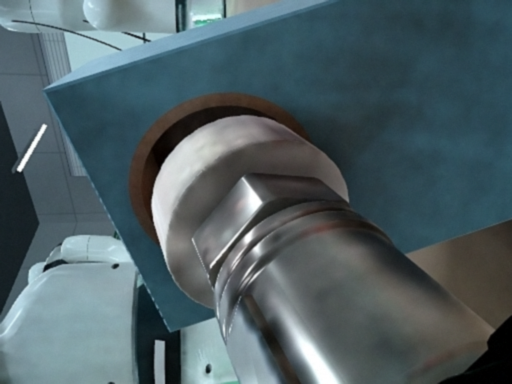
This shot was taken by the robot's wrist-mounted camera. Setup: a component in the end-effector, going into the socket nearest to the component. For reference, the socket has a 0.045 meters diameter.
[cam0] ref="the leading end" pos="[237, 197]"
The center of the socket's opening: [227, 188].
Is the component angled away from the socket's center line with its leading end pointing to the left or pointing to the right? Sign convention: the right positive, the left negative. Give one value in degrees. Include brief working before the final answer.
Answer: Leading end at [237, 197]
50 mm back along its center line: [344, 341]
If it were straight, that would be at [279, 349]
The difference has a component of 67.0 px to the right
At about 6.68 px/mm, that's 67.0 / 6.68 = 10.0 mm
Its back end leans asin(10.0 / 50) = 12° that way, so its leading end points to the left
Answer: -12
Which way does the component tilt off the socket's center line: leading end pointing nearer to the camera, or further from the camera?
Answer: Nearer
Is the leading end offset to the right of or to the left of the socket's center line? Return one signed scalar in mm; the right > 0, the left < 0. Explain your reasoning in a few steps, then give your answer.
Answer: Leading end at [237, 197], socket at [227, 188]
Gap along the axis ≈ 5.6 mm
Pushed straight in, it lands at [235, 188]
Its miss has a component of 7.1 px to the right
Scale that way ≈ 3.7 px/mm
Offset = 7.1 / 3.7 = 1.9 mm
Answer: 1.9
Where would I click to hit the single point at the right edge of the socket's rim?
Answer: [308, 168]
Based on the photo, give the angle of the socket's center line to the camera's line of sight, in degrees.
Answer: 25 deg
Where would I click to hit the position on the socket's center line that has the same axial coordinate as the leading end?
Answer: [230, 197]
